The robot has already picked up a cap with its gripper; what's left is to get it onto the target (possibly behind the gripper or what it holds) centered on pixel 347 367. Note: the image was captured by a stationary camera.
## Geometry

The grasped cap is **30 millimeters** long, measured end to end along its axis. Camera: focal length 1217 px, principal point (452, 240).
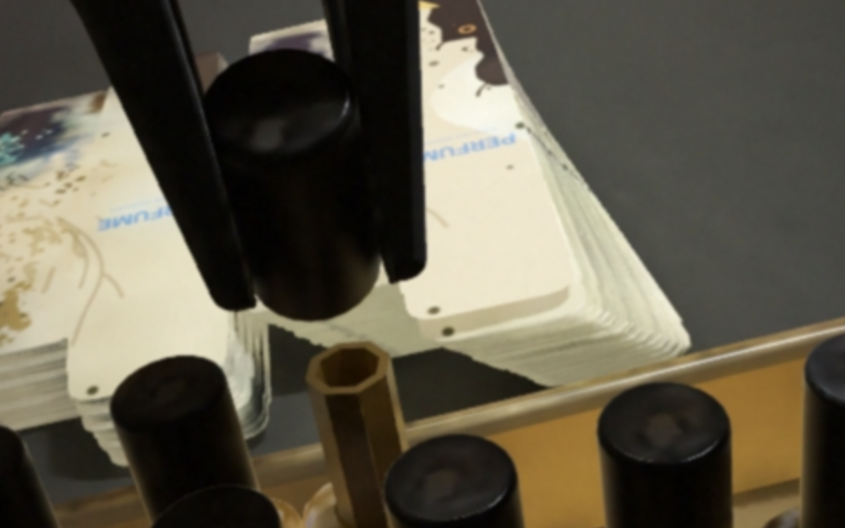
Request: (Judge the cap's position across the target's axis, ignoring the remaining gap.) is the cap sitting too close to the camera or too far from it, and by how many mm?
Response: too close to the camera, 10.0 mm
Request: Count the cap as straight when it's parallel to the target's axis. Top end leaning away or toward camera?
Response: toward
